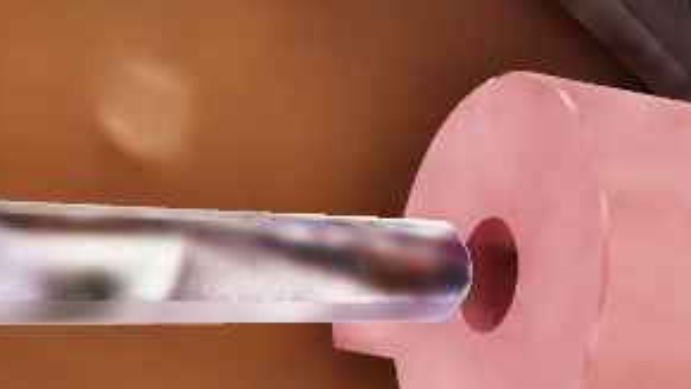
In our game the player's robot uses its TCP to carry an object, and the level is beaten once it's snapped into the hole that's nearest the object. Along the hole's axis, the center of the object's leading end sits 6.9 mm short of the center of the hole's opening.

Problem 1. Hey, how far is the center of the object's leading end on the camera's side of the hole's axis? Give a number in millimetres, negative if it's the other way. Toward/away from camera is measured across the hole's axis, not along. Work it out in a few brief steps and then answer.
Leading end at (456, 271), hole at (487, 275)
Gap along the axis ≈ 6.9 mm
Pushed straight in, it lands at (501, 276)
Its miss has a component of 14.6 px nearer to the camera
Scale that way ≈ 3.81 px/mm
Offset = 14.6 / 3.81 = 3.8 mm
=> +3.8
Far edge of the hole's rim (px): (458, 271)
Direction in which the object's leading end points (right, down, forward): [0.84, 0.04, 0.53]
